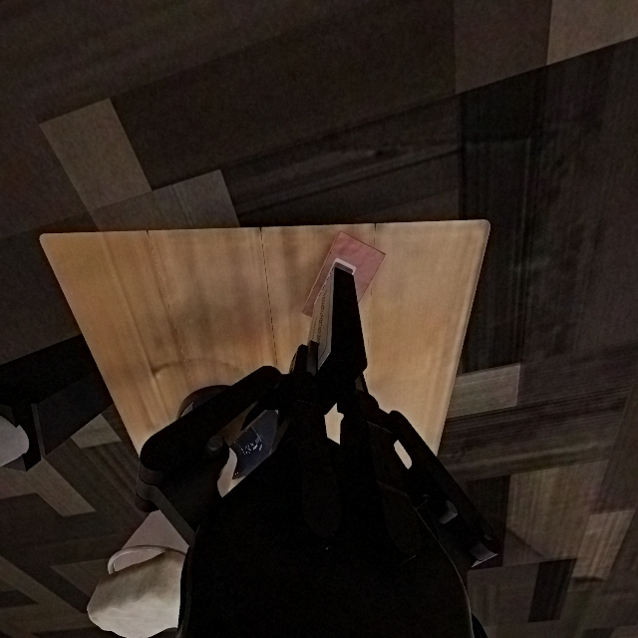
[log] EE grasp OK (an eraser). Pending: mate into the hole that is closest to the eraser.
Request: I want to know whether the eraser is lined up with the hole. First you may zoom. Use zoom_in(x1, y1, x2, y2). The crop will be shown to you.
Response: zoom_in(210, 220, 420, 430)
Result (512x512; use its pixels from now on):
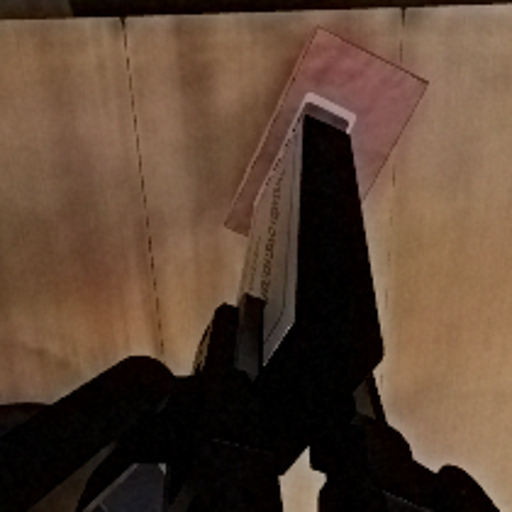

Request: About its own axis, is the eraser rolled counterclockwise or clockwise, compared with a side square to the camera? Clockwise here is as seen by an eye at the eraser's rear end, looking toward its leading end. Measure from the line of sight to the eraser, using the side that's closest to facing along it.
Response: clockwise

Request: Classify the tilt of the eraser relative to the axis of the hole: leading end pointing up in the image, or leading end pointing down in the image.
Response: up

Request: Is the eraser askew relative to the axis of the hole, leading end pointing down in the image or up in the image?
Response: up

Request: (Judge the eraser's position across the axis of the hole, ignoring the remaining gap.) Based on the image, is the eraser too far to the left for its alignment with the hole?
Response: Yes

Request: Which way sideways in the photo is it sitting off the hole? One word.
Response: left

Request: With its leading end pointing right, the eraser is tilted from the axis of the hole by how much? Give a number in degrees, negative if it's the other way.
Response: 4

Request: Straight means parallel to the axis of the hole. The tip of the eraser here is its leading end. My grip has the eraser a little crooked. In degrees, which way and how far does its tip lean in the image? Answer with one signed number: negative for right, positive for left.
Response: -4°

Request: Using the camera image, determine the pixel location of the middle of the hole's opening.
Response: [303, 162]

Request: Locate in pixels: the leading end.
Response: [299, 174]

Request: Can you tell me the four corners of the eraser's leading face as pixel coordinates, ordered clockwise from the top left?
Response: [303, 111], [351, 134], [295, 229], [252, 211]

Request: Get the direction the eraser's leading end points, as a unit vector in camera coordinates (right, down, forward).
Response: [0.08, -0.55, 0.83]

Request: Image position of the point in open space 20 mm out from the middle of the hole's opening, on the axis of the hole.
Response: [305, 171]

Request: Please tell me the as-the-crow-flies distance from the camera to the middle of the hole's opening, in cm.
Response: 27.0 cm

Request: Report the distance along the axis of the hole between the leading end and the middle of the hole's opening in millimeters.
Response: Unclear when looking along the axis: roughly 2 to 30 mm. A side view would settle it.

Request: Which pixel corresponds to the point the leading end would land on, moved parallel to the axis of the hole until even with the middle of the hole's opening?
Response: [296, 163]

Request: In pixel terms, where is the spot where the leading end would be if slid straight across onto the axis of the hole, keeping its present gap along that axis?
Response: [306, 174]
